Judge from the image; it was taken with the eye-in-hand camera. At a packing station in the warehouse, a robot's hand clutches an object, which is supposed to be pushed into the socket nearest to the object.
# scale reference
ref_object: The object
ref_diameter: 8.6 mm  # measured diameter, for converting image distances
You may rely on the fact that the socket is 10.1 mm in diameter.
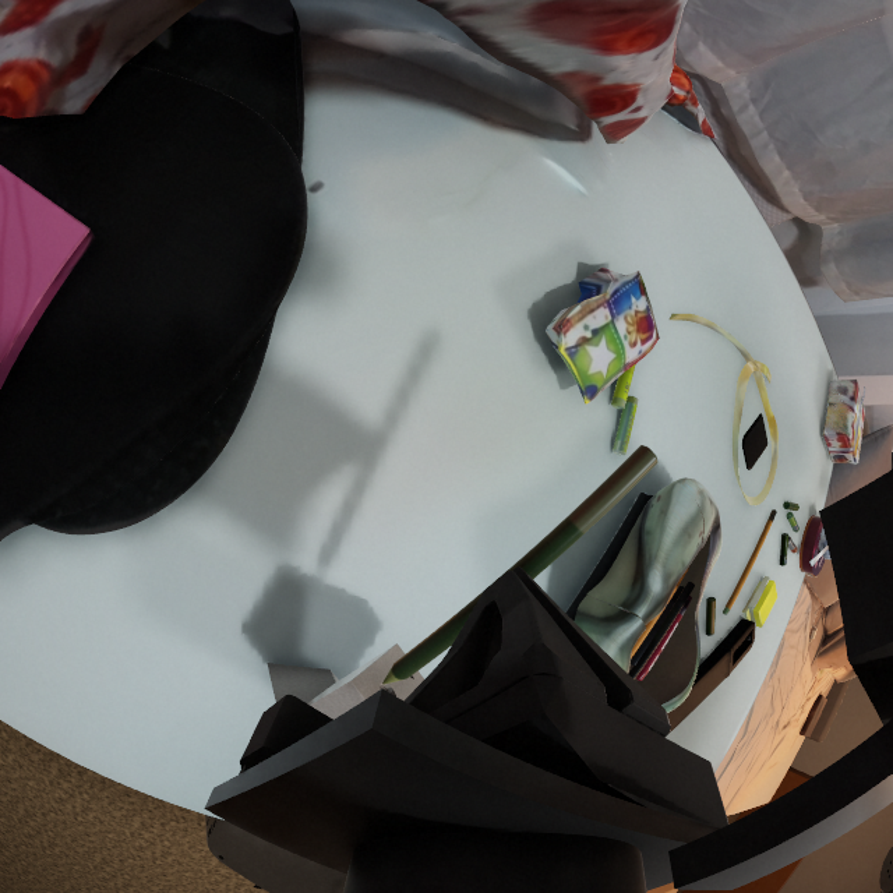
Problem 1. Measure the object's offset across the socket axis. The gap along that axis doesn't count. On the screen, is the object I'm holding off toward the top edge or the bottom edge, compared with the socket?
top

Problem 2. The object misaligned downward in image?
No

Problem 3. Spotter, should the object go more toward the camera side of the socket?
No

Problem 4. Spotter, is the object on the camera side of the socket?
Yes

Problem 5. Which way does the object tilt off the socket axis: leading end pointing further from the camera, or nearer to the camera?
Further

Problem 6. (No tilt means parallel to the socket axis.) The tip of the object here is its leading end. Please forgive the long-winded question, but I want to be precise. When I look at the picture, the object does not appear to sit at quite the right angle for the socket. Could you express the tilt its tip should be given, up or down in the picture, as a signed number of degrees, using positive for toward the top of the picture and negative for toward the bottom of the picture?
+4°

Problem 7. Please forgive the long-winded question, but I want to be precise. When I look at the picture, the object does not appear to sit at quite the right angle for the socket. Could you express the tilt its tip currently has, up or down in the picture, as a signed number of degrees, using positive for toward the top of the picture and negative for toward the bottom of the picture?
-4°
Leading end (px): [383, 683]
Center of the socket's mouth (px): [388, 692]
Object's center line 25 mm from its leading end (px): [423, 653]
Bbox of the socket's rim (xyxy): [380, 682, 396, 703]
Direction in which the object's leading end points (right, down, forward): [-0.69, 0.70, 0.19]
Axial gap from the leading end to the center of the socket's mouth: 2 mm
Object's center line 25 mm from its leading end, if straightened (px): [428, 655]
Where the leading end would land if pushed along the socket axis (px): [380, 685]
